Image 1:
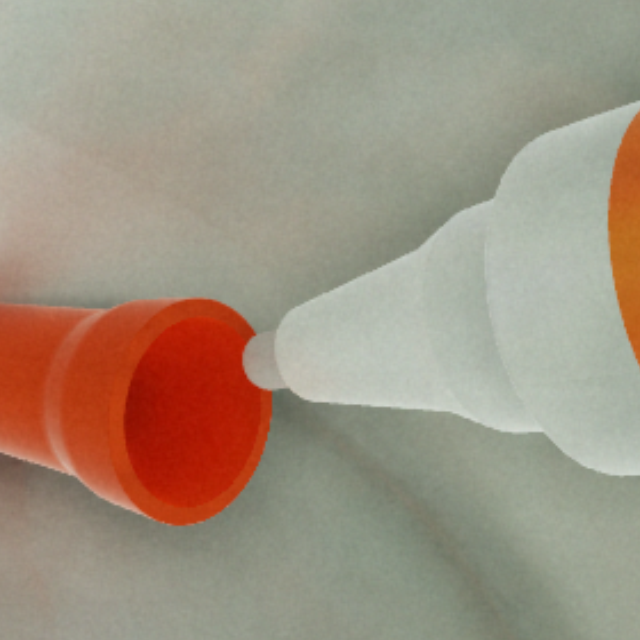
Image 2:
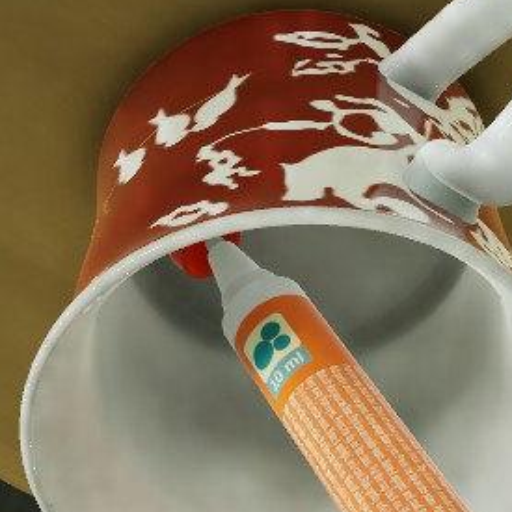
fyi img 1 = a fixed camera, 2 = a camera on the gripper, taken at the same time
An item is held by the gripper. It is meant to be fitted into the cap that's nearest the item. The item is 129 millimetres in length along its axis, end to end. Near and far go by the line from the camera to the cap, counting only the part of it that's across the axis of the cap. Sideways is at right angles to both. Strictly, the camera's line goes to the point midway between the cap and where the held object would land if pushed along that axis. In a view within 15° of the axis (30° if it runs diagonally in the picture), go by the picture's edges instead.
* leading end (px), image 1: x=257, y=363
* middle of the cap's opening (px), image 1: x=196, y=412
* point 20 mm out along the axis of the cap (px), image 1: x=465, y=464
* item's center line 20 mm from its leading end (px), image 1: x=515, y=315
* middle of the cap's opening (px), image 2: x=211, y=246
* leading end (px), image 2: x=212, y=239
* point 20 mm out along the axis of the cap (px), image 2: x=274, y=294
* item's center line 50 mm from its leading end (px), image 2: x=325, y=400
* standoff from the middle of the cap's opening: 2.6 mm
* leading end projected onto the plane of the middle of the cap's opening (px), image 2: x=204, y=233
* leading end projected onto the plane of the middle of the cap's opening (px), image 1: x=229, y=359
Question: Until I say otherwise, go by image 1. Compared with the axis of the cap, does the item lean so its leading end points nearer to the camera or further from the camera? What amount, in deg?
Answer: further, 9°
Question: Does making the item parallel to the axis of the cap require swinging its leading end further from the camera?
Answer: no
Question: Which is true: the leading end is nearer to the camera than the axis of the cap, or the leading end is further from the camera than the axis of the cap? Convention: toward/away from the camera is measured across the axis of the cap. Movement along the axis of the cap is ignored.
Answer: further
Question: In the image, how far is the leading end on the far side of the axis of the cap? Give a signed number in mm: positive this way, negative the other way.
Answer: 2.4
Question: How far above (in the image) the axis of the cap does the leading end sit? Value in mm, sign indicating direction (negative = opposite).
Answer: 3.9
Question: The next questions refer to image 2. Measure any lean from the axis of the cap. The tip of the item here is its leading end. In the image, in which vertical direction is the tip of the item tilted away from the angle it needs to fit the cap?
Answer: Up
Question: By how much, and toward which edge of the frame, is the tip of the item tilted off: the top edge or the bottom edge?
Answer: 12° toward the top edge
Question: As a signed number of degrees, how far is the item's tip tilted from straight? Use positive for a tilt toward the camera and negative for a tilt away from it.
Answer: -9°
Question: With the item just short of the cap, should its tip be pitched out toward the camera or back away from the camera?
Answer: Out toward the camera
